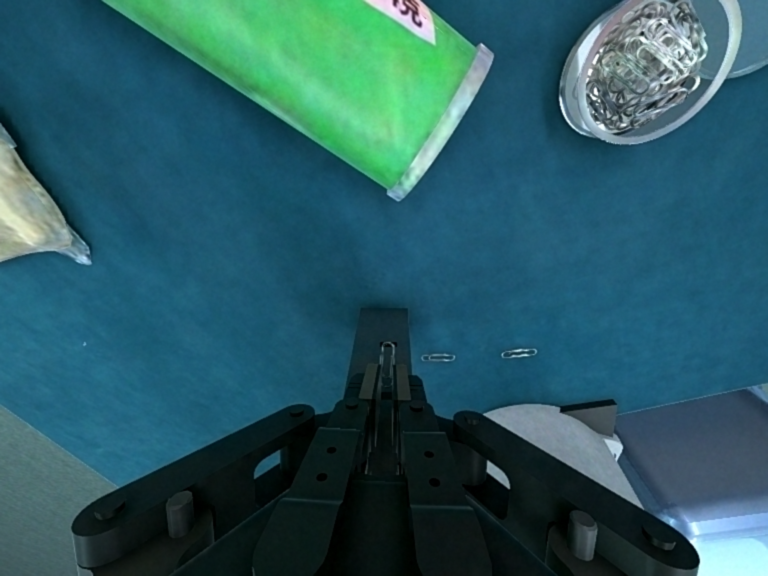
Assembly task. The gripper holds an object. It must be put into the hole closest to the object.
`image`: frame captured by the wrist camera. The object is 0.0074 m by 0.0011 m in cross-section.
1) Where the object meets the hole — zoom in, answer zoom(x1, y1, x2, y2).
zoom(350, 310, 450, 410)
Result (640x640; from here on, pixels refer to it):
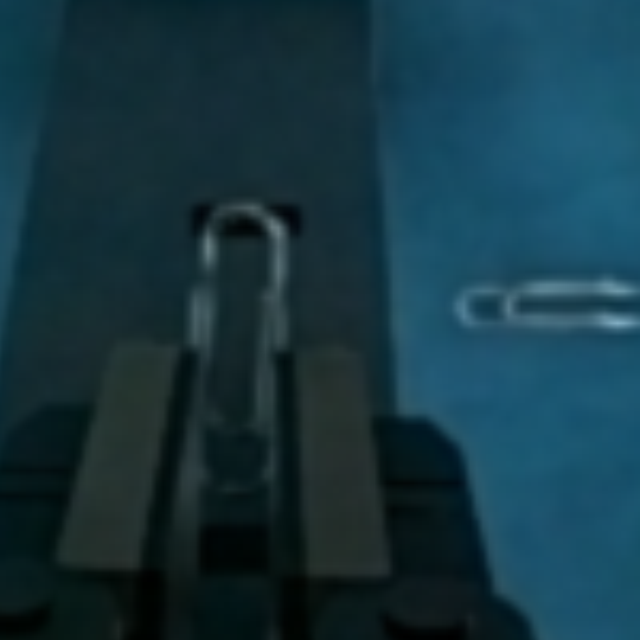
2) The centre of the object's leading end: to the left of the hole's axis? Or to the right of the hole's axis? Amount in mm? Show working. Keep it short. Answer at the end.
Leading end at [235, 497], hole at [234, 548]
Gap along the axis ≈ 4.1 mm
Pushed straight in, it lands at [235, 533]
Its miss has a component of 1.5 px to the right
Scale that way ≈ 12.2 px/mm
Offset = 1.5 / 12.2 = 0.1 mm
Final answer: 0.1 mm right
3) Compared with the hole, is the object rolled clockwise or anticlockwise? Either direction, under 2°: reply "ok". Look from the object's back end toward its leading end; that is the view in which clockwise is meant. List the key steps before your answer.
Across its leading end, its midline runs from [199, 493] to [271, 501]
Matched to the hole, that would run from [199, 496] to [272, 498]
So it's rolled about 7° clockwise
Final answer: Clockwise
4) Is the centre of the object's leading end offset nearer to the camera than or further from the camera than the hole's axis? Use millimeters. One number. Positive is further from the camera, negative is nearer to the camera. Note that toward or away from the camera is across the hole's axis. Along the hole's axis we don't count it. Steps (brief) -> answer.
Leading end at [235, 497], hole at [234, 548]
Gap along the axis ≈ 4.1 mm
Pushed straight in, it lands at [235, 533]
Its miss has a component of 15.3 px further from the camera
Scale that way ≈ 9.62 px/mm
Offset = 15.3 / 9.62 = 1.6 mm
Final answer: +1.6
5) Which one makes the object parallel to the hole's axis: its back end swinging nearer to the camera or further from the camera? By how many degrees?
6° nearer
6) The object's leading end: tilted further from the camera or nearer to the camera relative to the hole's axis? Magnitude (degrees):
6° nearer
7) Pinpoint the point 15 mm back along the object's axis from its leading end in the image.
[237, 346]
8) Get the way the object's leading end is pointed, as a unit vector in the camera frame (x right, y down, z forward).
[-0.01, 0.92, 0.39]
